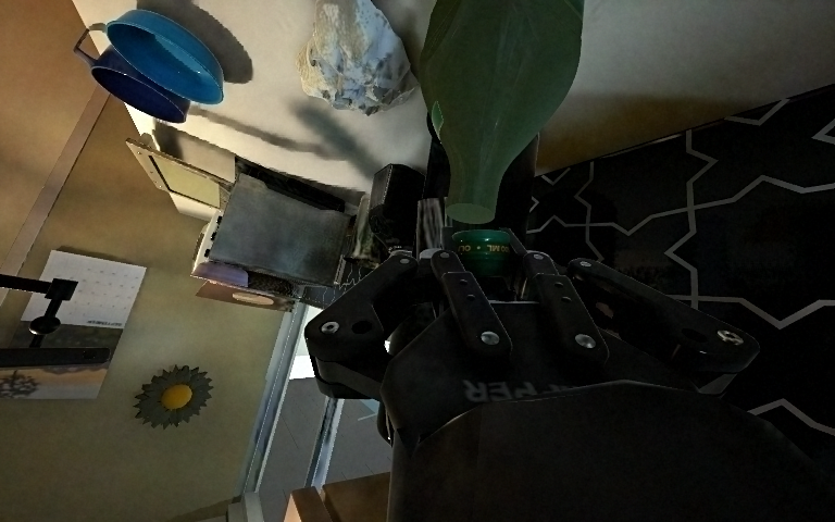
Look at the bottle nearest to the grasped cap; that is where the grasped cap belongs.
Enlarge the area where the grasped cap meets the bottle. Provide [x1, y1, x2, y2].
[400, 170, 530, 300]
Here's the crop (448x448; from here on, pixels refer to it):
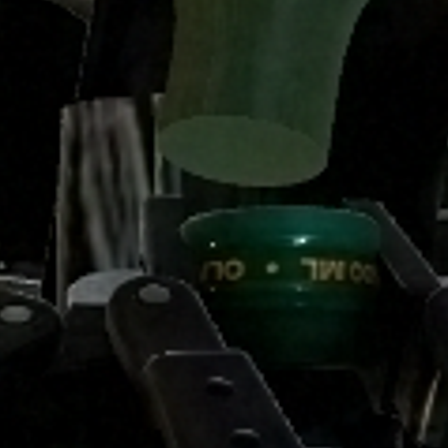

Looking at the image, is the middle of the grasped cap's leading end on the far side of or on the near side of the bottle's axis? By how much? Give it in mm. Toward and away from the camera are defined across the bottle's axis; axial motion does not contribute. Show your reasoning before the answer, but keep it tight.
Leading end at x=277, y=222, bottle at x=239, y=153
Gap along the axis ≈ 5.2 mm
Pushed straight on, it lands at x=281, y=192
Its miss has a component of 33.5 px to the far side
Scale that way ≈ 2.45 px/mm
Offset = 33.5 / 2.45 = 13.7 mm
Final answer: far side, 13.7 mm

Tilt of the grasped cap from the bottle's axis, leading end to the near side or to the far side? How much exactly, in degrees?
near side, 9°

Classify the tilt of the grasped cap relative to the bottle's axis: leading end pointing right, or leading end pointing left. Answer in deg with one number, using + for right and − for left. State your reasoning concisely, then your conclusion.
Leading end at x=277, y=222
20 mm back along its center line: x=276, y=346
If it were straight, that would be at x=258, y=342
The difference has a component of 19.5 px right
At about 6.52 px/mm, that's 19.5 / 6.52 = 3.0 mm
Its tail end leans asin(3.0 / 20) = 9° that way, so its leading end points left
Final answer: -9
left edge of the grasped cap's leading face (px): x=179, y=223
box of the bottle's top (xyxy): [155, 115, 326, 186]
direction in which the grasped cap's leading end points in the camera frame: [0.02, -1.00, 0.07]
